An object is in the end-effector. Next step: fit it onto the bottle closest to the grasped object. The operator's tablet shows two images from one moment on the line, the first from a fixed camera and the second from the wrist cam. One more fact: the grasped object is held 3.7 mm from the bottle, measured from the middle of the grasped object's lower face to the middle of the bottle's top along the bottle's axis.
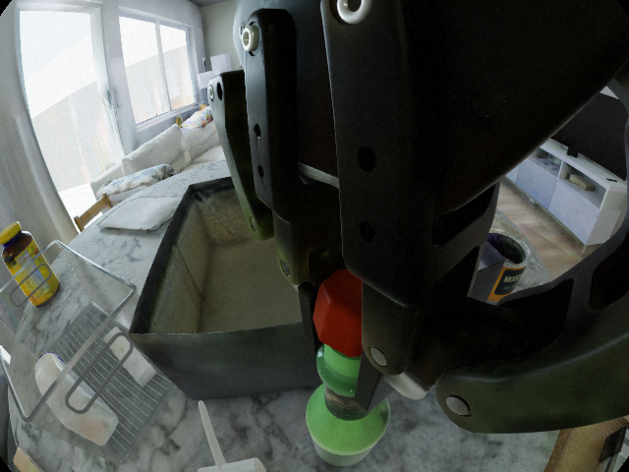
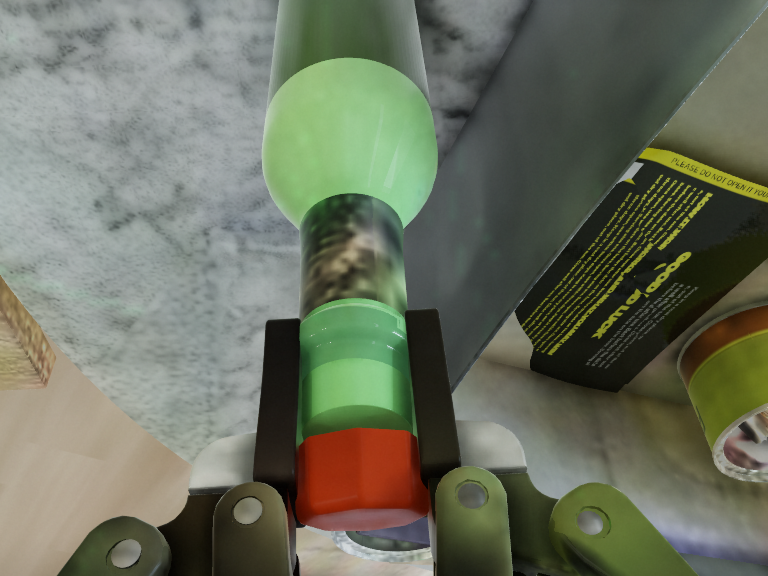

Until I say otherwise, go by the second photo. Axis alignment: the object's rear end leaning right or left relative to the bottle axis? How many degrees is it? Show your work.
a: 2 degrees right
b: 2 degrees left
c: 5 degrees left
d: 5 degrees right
Leading end at (359, 446)
10 mm back along its center line: (362, 500)
If it were straight, that would be at (360, 495)
The difference has a component of 1.6 px right
At about 5.56 px/mm, that's 1.6 / 5.56 = 0.3 mm
Its rear end leans asin(0.3 / 10) = 2° that way, so its leading end points left
Answer: a

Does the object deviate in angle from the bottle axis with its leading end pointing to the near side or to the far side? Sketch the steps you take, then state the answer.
If it were straight, the object would be seen about 58° from end-on
It's seen about 74° from end-on
Its rear end leans 74 - 58 = 16° to the far side, so its leading end points to the near side
Answer: near side

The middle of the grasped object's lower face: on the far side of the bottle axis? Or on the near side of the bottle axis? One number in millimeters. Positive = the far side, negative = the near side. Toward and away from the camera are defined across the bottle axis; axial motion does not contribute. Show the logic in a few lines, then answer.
The second photo: leading end at (359, 446), bottle at (357, 437)
The first photo: leading end at (352, 326), bottle at (359, 330)
Let g be the gap along the axis, d the offset away from the second photo's camera, and s the offset to the right in the second photo
s ≈ 0.4 mm
In the second photo it looks 1.8 mm out along the axis: 0.84 g + 0.54 d = 1.8
In the first photo it looks -2.0 mm across the axis (right is positive): 0.71 d - 0.7 s = -2.0
Solving: g = 3.7 mm, d = -2.4 mm
Answer: -2.4

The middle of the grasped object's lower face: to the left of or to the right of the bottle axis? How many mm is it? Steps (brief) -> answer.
Leading end at (359, 446), bottle at (357, 437)
Gap along the axis ≈ 3.7 mm
Pushed straight on, it lands at (359, 430)
Its miss has a component of 2.3 px right
Scale that way ≈ 5.2 px/mm
Offset = 2.3 / 5.2 = 0.4 mm
Answer: 0.4 mm right

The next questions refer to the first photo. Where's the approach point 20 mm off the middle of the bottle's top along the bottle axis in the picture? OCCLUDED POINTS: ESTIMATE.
(363, 285)

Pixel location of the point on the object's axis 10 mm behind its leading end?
(361, 300)

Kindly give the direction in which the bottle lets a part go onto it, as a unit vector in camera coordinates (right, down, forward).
[0.06, 0.82, 0.57]

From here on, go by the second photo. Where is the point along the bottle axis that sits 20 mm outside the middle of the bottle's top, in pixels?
(359, 535)

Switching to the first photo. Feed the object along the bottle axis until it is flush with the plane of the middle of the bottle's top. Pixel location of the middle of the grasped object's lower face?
(352, 333)

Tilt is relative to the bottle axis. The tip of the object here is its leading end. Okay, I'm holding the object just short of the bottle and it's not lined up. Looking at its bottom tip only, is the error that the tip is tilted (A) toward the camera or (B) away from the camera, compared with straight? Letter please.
A

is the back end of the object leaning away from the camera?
yes
